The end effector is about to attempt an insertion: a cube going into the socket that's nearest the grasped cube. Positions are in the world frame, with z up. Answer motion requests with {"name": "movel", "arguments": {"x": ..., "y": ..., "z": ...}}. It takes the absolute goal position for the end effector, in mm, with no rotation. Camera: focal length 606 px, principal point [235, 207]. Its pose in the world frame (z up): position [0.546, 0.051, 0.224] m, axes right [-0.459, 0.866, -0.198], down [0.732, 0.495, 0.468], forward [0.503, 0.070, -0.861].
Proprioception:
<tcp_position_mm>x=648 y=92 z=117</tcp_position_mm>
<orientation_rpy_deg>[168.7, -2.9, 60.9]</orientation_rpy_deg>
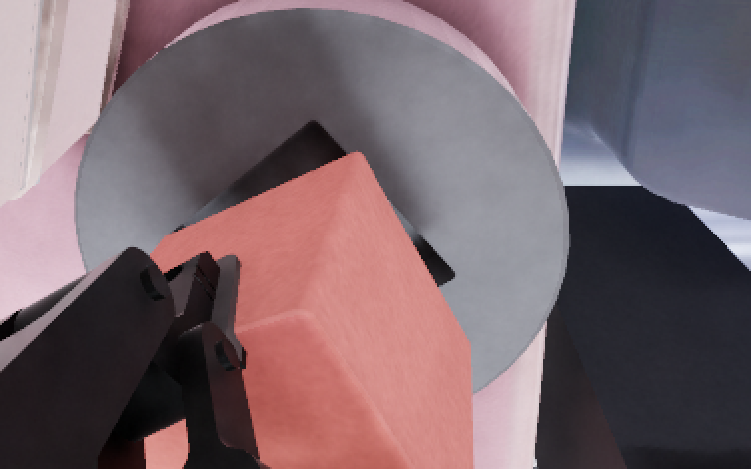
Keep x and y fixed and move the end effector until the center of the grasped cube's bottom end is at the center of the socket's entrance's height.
{"name": "movel", "arguments": {"x": 648, "y": 92, "z": 87}}
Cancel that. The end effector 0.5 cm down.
{"name": "movel", "arguments": {"x": 648, "y": 92, "z": 112}}
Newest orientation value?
[168.7, -2.9, 60.9]
